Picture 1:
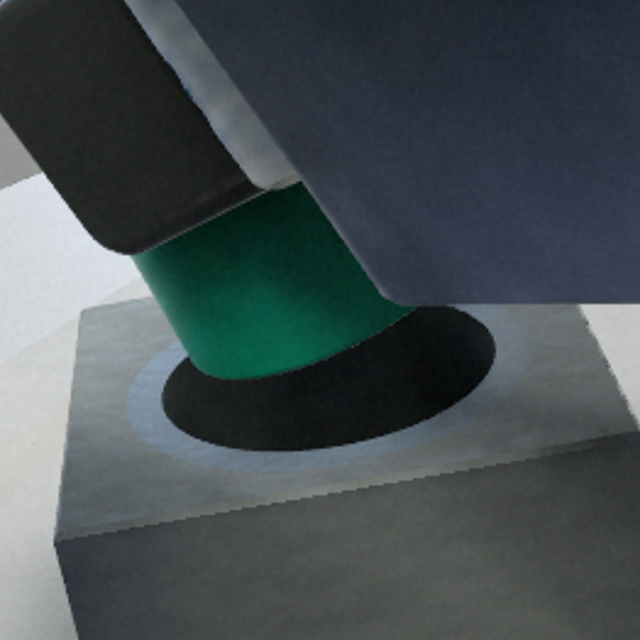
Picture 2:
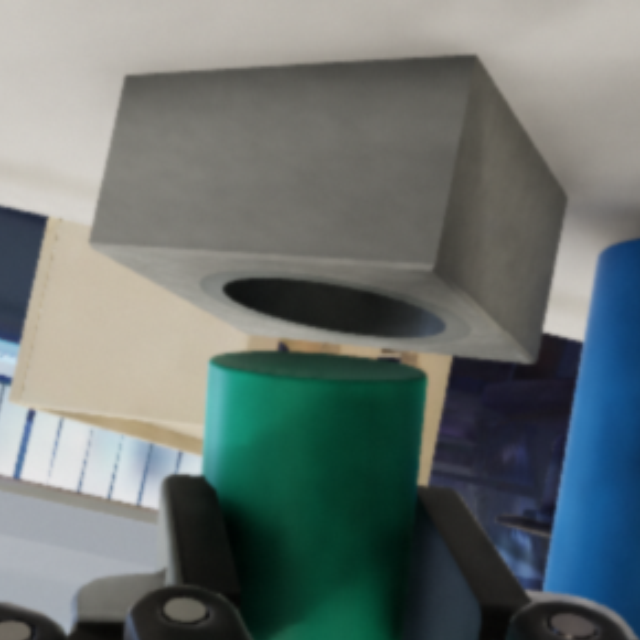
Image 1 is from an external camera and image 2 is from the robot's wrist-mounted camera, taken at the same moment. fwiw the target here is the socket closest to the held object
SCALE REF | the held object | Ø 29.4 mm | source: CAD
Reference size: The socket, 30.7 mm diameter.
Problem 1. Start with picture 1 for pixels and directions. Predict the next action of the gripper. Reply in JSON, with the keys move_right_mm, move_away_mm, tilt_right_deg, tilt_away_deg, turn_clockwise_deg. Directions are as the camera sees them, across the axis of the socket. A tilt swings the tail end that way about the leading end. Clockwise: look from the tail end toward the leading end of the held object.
{"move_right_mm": -2.3, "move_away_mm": 0.4, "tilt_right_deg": 17, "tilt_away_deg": 0, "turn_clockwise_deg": 0}
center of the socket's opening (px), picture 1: (326, 368)
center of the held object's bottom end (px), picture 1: (337, 283)
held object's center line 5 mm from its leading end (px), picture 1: (312, 236)
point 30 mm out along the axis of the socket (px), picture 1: (270, 50)
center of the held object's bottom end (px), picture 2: (316, 364)
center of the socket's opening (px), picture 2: (332, 309)
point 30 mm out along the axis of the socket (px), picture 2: (289, 522)
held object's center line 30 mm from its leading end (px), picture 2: (299, 576)
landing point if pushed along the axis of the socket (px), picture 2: (328, 305)
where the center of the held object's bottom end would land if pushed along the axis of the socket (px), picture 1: (351, 366)
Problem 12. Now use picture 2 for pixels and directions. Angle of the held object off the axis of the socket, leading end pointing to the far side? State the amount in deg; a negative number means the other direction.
-16.2
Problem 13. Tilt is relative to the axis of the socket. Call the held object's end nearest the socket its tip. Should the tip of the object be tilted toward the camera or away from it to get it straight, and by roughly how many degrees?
Away from the camera, 16.2°
